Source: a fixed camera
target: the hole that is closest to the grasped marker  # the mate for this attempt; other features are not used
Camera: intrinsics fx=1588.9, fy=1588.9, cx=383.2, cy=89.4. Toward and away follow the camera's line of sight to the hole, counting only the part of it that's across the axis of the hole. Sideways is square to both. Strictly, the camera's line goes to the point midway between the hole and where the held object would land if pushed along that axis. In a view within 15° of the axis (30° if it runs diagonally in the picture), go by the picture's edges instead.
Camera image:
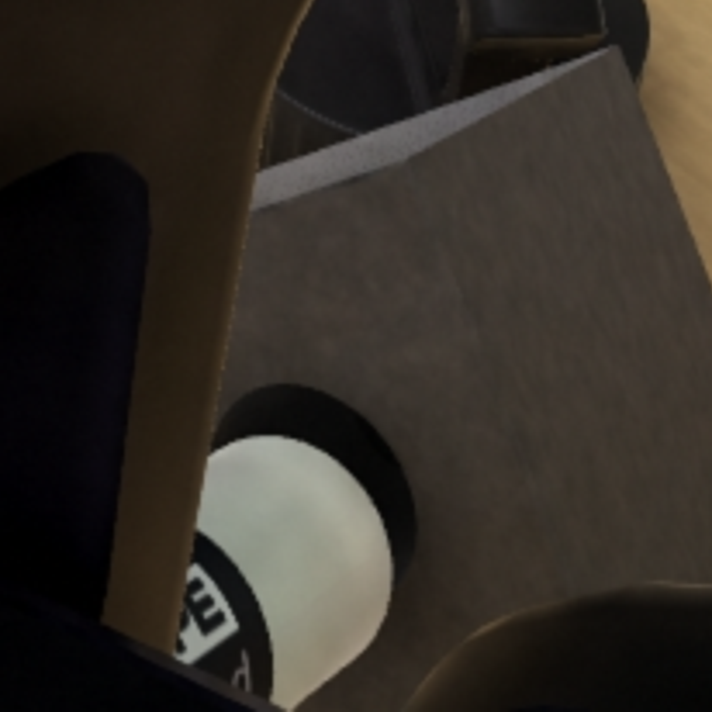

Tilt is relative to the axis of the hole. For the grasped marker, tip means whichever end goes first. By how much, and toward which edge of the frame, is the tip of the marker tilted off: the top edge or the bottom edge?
3° toward the bottom edge
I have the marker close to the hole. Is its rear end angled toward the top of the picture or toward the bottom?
Top
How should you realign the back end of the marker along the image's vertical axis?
Tilt it down
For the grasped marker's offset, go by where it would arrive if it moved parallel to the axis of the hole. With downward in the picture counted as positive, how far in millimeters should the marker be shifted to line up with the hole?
-2 mm
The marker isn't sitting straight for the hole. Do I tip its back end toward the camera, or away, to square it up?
Away
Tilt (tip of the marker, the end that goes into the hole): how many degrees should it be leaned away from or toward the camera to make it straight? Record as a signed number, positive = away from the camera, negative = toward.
-10°
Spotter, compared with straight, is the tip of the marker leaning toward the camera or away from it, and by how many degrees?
Away from the camera, 10°
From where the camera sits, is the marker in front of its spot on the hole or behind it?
in front
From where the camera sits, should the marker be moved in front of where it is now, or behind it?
behind
